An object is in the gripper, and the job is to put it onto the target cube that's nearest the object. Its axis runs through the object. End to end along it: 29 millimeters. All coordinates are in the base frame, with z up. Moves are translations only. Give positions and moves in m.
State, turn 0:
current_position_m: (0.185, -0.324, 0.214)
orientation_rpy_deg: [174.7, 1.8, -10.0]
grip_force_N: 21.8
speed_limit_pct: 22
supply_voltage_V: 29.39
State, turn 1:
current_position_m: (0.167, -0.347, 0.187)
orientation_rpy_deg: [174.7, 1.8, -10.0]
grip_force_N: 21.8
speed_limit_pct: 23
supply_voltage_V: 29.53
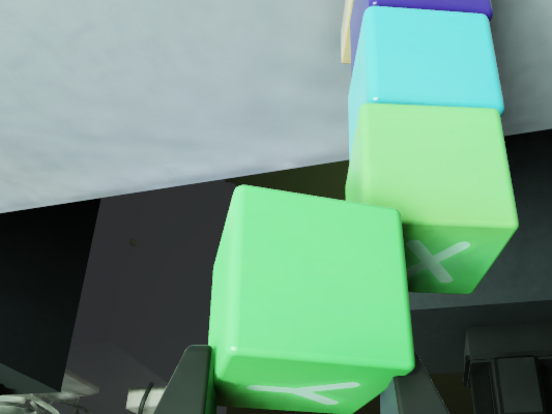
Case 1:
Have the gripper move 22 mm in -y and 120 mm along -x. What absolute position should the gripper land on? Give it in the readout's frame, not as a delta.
(0.047, -0.369, 0.187)
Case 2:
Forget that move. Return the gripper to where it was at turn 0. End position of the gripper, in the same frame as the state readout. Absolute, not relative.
(0.185, -0.324, 0.214)
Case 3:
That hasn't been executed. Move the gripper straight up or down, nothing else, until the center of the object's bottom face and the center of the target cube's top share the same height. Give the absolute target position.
(0.167, -0.347, 0.186)
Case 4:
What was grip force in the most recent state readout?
21.8 N
